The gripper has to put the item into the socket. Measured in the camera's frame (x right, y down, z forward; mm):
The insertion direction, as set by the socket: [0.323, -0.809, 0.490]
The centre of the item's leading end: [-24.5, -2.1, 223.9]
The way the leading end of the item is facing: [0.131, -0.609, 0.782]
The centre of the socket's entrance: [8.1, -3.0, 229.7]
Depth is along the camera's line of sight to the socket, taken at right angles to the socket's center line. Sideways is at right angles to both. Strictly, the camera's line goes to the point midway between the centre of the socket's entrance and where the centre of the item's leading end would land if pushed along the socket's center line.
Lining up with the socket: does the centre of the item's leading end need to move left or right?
Right

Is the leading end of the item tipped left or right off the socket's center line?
Left

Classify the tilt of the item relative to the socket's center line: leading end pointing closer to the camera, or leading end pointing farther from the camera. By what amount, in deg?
Farther, 23 degrees
